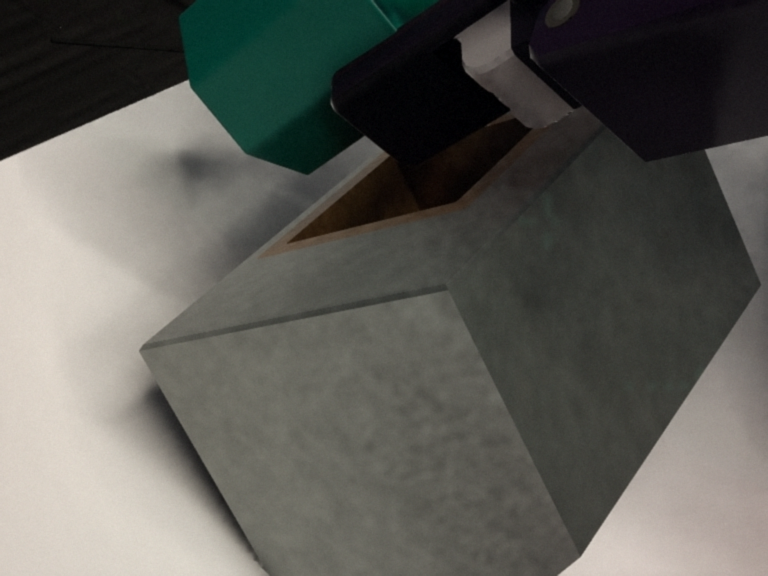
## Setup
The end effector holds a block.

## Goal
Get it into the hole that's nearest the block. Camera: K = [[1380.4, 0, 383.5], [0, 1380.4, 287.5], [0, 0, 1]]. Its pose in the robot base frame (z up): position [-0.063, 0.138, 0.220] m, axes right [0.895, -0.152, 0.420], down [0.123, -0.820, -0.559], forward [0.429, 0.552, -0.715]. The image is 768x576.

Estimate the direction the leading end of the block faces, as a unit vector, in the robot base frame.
[0.73, -0.61, -0.31]
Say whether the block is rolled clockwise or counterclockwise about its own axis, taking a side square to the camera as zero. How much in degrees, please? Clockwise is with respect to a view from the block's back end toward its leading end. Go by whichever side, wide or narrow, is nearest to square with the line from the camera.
clockwise, 31 degrees
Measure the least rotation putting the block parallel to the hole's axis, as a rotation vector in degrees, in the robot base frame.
[7, 10, -4]
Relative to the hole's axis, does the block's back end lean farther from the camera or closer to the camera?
farther
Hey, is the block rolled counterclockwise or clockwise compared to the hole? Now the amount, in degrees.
counterclockwise, 11 degrees
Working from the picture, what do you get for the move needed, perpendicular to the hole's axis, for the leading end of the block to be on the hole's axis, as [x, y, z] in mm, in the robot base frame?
[-0.7, 0.7, -1.7]
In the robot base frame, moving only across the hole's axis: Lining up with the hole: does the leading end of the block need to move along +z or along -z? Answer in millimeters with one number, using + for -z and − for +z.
2
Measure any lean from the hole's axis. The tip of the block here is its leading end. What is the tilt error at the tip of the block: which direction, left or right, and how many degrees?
Right, 12°
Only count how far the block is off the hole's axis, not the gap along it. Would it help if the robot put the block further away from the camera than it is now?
Yes
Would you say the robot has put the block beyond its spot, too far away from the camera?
No
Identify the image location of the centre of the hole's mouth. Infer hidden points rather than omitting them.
[420, 175]
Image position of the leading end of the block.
[396, 107]
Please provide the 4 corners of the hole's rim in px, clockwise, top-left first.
[283, 245], [392, 153], [558, 105], [456, 201]
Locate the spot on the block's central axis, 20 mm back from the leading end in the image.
[327, 20]
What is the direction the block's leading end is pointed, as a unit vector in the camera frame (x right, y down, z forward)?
[0.62, 0.76, 0.20]
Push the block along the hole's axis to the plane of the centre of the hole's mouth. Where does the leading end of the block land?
[428, 173]
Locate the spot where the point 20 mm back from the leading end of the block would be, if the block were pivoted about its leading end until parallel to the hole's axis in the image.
[347, 8]
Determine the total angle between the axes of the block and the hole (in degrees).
13 degrees
